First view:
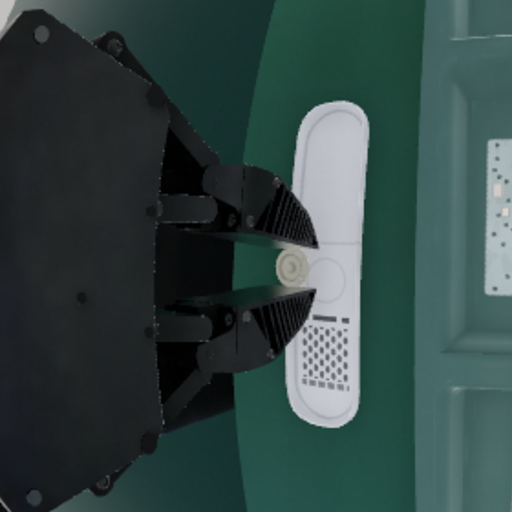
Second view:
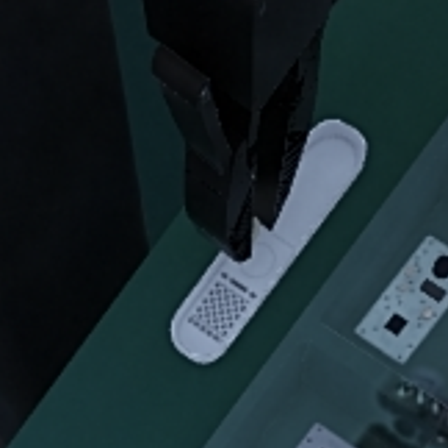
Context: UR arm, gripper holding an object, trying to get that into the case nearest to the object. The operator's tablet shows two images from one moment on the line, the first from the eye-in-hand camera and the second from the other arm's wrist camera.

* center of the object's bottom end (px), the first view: [293, 267]
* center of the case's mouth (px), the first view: [320, 262]
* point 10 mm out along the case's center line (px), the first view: [309, 261]
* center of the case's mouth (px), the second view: [266, 240]
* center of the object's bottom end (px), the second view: [244, 230]
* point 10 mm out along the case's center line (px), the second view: [267, 224]
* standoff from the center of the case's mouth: 0.6 mm
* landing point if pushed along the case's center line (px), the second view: [244, 231]
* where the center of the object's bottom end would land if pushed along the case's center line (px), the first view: [293, 267]
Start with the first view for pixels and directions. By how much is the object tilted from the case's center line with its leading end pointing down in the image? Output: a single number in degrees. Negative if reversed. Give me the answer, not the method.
-2
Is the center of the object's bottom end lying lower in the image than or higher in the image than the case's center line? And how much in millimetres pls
3.2 mm lower
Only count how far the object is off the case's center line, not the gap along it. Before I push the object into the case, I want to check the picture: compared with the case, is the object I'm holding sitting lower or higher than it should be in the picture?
lower
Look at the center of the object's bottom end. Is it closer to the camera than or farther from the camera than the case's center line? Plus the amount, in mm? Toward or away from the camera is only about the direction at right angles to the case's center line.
14.2 mm farther
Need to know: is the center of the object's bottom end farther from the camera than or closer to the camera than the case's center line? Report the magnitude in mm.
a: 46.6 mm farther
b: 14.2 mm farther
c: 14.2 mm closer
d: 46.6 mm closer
b
